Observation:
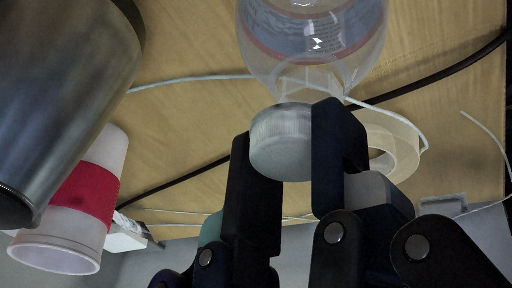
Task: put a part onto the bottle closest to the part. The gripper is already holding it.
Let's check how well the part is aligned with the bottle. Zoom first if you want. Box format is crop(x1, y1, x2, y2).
crop(210, 20, 380, 190)
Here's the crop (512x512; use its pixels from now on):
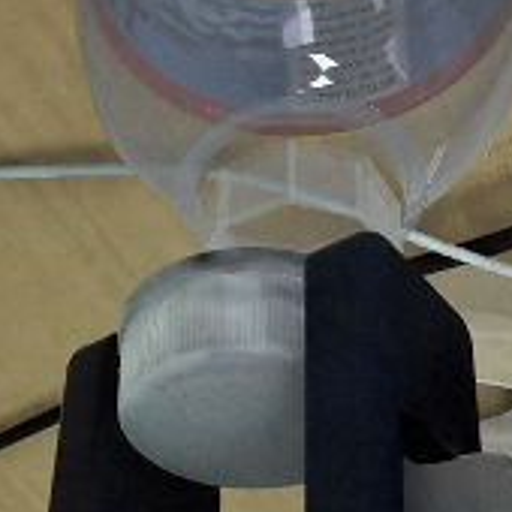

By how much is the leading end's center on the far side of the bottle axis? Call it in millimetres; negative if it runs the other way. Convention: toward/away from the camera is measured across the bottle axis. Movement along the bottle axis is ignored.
-3.2

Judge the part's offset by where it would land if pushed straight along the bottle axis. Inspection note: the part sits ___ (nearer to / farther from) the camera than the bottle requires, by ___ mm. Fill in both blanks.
Nearer to, 3.2 mm

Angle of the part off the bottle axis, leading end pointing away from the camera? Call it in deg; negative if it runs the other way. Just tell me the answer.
-1

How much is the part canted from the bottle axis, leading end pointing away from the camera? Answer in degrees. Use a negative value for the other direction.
-1

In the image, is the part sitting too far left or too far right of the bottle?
Left

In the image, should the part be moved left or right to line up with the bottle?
Right

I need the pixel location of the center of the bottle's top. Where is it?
(298, 265)

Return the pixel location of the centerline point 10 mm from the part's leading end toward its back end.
(250, 409)

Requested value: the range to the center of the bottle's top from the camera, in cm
14.2 cm

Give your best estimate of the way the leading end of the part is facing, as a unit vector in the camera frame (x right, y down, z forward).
[0.07, -0.82, 0.56]

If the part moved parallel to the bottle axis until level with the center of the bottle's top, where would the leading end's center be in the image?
(254, 246)

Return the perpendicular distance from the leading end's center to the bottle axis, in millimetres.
6.0 mm
